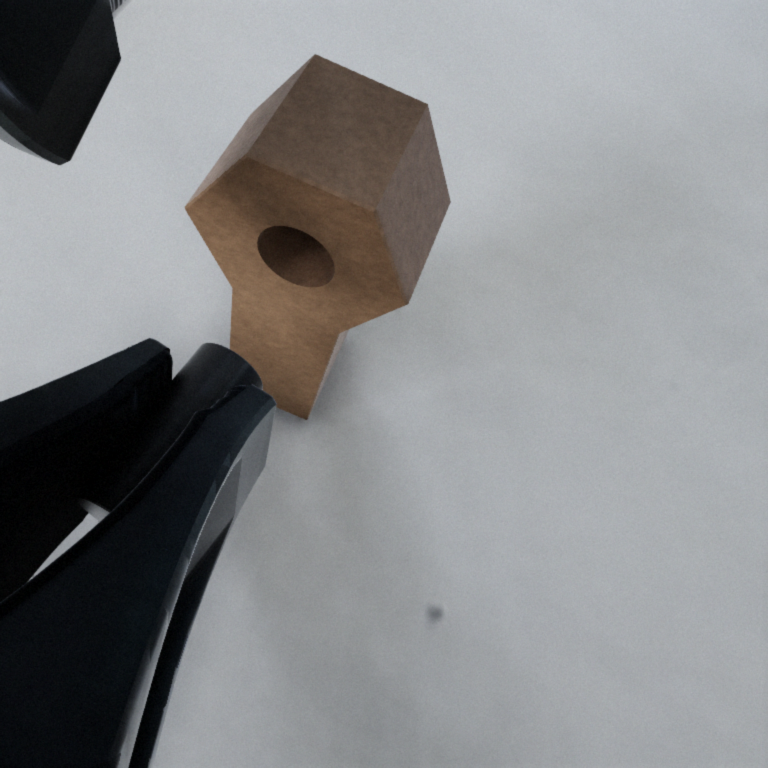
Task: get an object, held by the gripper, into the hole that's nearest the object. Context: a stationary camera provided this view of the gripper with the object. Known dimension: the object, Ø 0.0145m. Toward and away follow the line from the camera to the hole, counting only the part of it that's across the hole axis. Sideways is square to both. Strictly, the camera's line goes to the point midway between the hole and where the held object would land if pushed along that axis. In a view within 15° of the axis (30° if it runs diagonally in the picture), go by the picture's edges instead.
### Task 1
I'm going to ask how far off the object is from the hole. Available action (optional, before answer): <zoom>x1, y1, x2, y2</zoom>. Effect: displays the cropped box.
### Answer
<zoom>120, 200, 490, 570</zoom>
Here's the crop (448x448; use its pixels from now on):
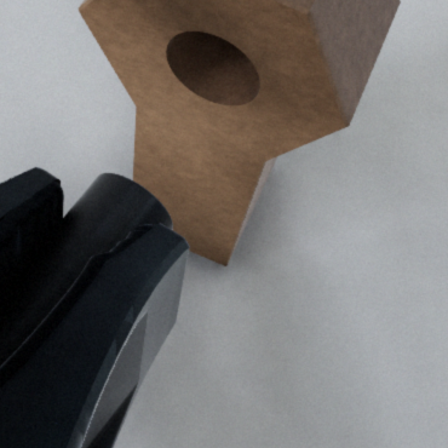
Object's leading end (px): (135, 203)
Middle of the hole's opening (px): (212, 70)
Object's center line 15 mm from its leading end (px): (78, 276)
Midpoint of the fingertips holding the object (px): (104, 245)
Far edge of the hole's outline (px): (198, 95)
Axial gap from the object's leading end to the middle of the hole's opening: 24 mm
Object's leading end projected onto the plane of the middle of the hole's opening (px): (195, 96)
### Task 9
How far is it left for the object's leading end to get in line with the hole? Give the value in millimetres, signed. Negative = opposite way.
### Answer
0
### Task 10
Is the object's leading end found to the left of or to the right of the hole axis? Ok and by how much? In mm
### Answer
0 mm
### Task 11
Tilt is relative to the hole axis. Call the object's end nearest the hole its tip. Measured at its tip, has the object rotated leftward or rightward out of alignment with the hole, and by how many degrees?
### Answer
Rightward, 8°
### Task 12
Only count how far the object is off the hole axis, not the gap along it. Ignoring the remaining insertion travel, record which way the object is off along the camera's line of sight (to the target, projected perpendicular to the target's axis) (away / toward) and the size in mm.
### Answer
Away, 9 mm
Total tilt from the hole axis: 9°
